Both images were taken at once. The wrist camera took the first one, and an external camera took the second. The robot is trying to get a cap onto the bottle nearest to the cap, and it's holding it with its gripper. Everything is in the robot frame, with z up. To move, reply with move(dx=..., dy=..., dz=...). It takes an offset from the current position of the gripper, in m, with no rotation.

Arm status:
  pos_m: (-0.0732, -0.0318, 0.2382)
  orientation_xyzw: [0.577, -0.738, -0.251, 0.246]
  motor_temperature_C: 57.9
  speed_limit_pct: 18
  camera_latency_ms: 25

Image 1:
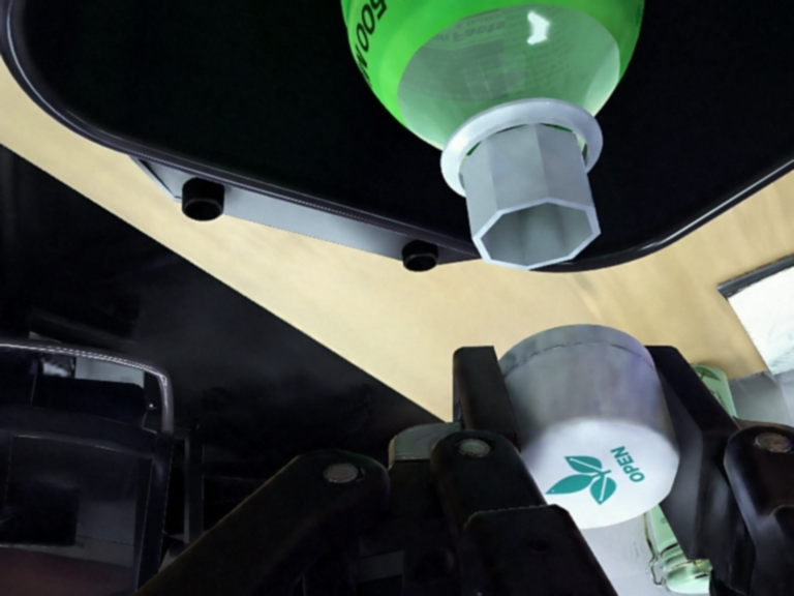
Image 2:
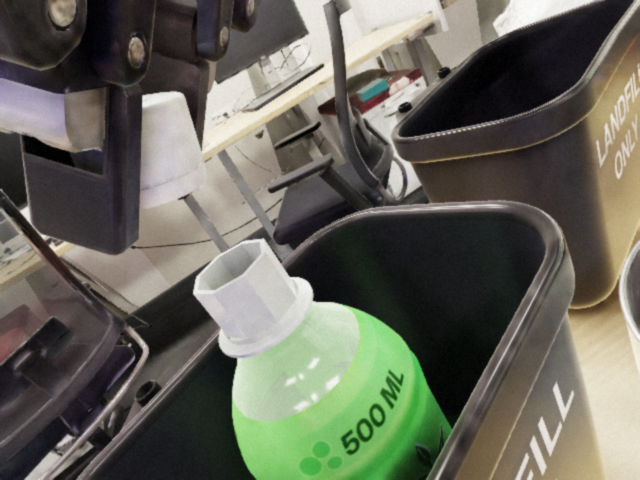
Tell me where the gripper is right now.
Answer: (-0.0732, -0.0318, 0.2382)
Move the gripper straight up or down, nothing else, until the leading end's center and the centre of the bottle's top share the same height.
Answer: move(dx=0.0000, dy=0.0000, dz=-0.0285)
